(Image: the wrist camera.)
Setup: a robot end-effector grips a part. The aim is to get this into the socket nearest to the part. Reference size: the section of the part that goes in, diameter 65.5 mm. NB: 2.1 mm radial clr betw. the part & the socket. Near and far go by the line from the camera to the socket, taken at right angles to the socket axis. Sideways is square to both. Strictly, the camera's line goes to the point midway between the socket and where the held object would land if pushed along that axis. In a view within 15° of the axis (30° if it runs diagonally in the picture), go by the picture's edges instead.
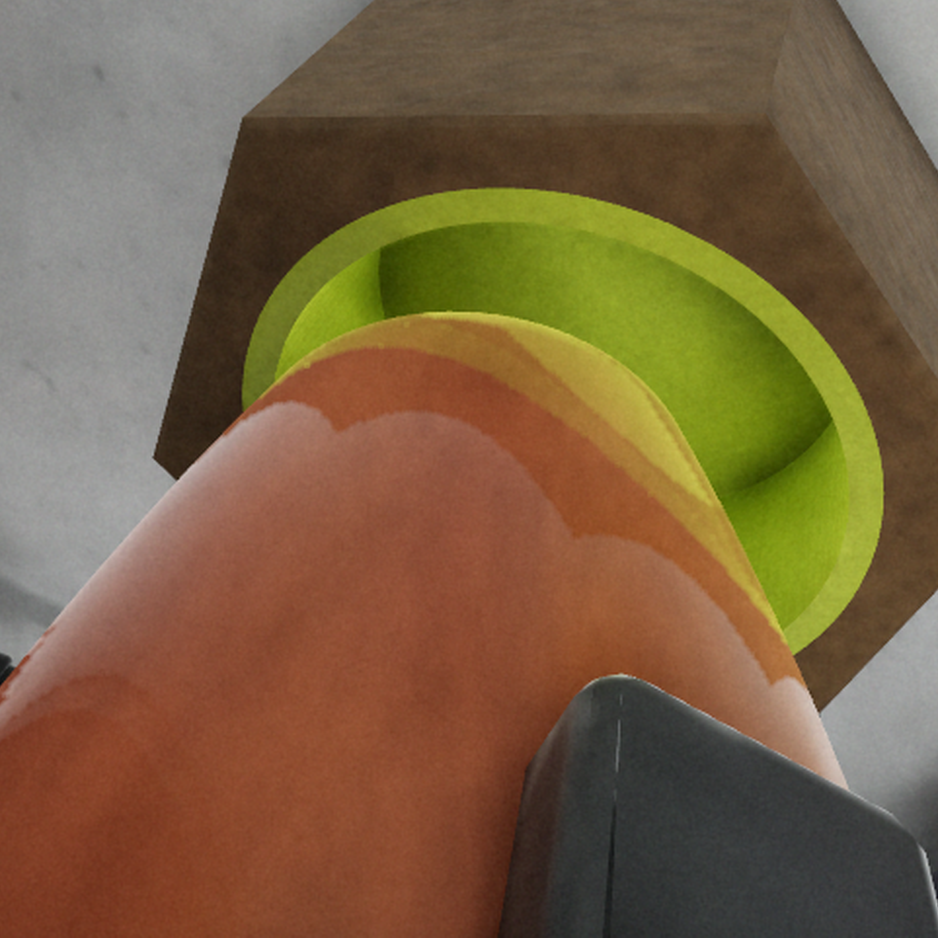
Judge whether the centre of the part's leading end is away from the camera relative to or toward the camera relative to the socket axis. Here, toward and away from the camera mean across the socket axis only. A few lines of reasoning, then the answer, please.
Leading end at [472, 495], socket at [552, 482]
Gap along the axis ≈ 10.8 mm
Pushed straight in, it lands at [499, 435]
Its miss has a component of 24.3 px toward the camera
Scale that way ≈ 6.28 px/mm
Offset = 24.3 / 6.28 = 3.9 mm
So: Toward

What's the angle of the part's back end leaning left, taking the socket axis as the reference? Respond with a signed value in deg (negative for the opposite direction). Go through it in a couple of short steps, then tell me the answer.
Leading end at [472, 495]
30 mm back along its center line: [440, 720]
If it were straight, that would be at [372, 714]
The difference has a component of 64.8 px right
At about 11.23 px/mm, that's 64.8 / 11.23 = 5.8 mm
Its back end leans asin(5.8 / 30) = 11° that way, so its leading end points left
So: -11

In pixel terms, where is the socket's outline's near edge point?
[653, 252]

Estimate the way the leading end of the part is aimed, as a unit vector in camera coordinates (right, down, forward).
[-0.02, -0.59, 0.81]

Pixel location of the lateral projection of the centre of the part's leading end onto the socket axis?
[528, 545]
